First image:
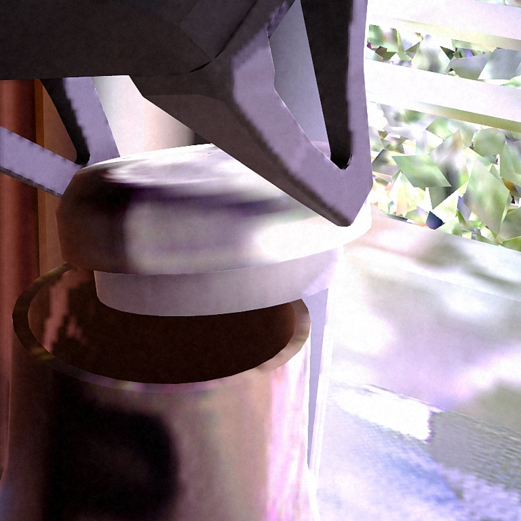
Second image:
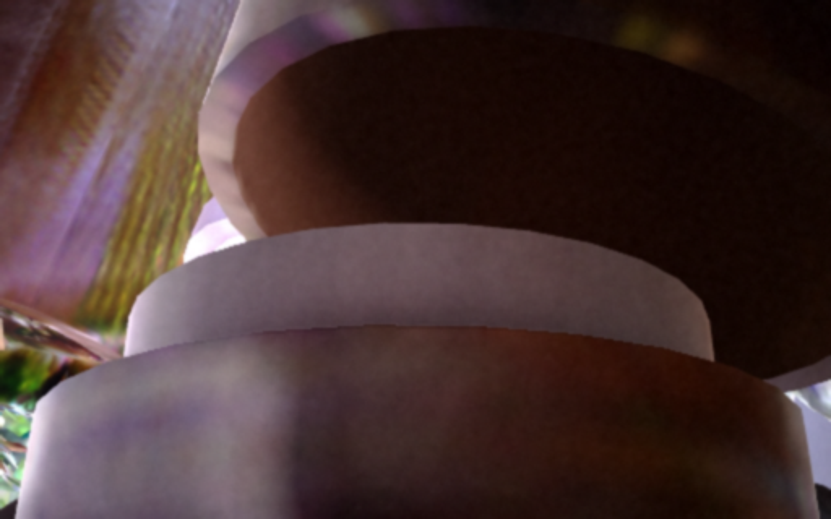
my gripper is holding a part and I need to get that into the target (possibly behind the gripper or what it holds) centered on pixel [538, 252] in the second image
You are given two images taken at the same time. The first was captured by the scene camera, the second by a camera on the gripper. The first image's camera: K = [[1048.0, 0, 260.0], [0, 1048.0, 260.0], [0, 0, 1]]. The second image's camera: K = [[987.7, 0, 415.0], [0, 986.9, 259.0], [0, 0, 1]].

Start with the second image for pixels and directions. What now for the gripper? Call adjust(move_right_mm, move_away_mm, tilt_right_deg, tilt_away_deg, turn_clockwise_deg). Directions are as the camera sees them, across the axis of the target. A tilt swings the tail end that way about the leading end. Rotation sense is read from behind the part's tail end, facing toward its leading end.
adjust(10.5, -10.8, -15, -3, 0)
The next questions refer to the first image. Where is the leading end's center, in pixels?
(221, 279)
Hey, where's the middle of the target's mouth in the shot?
(163, 311)
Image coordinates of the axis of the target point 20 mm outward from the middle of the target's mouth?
(165, 244)
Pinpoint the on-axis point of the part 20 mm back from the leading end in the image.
(213, 205)
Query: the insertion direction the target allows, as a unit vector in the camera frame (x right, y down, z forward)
[-0.07, 0.90, 0.43]
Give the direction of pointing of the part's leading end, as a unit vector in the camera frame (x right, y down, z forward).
[0.09, 0.97, 0.24]
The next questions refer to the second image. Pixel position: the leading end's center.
(418, 348)
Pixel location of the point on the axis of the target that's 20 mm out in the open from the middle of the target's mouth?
(499, 417)
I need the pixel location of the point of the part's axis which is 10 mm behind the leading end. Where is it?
(418, 431)
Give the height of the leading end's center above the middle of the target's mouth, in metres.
0.0106
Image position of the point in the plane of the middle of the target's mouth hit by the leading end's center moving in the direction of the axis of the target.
(441, 271)
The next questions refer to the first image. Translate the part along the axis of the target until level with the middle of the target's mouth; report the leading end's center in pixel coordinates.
(219, 313)
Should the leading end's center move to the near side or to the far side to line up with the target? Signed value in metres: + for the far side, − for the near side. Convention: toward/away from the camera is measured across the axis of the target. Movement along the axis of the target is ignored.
-0.0001
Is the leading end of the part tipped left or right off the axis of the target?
Right
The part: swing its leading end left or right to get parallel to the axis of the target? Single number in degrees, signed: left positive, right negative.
9
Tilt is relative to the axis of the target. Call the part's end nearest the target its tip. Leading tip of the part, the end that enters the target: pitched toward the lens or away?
Toward the lens
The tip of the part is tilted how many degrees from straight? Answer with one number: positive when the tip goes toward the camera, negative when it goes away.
+13°
